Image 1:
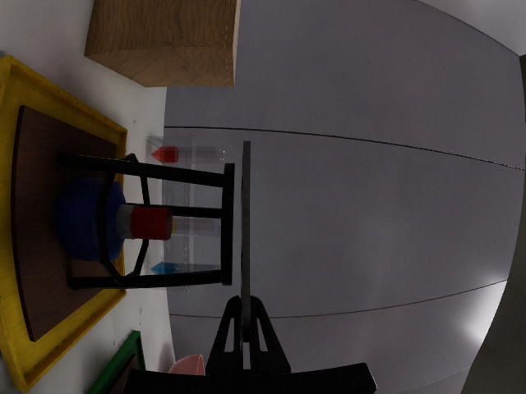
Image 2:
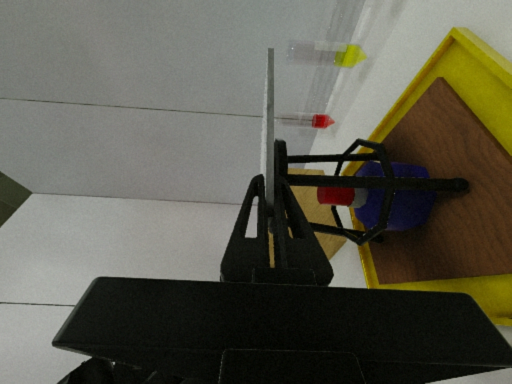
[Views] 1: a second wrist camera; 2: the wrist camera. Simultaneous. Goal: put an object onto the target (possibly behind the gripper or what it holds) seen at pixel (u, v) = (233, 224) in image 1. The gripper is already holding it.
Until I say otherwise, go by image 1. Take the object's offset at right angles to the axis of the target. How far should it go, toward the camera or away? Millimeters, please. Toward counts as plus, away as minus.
+17.7 mm
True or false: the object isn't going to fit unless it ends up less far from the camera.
True
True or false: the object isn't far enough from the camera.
False
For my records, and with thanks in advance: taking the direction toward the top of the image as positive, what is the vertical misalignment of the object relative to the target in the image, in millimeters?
-15.2 mm
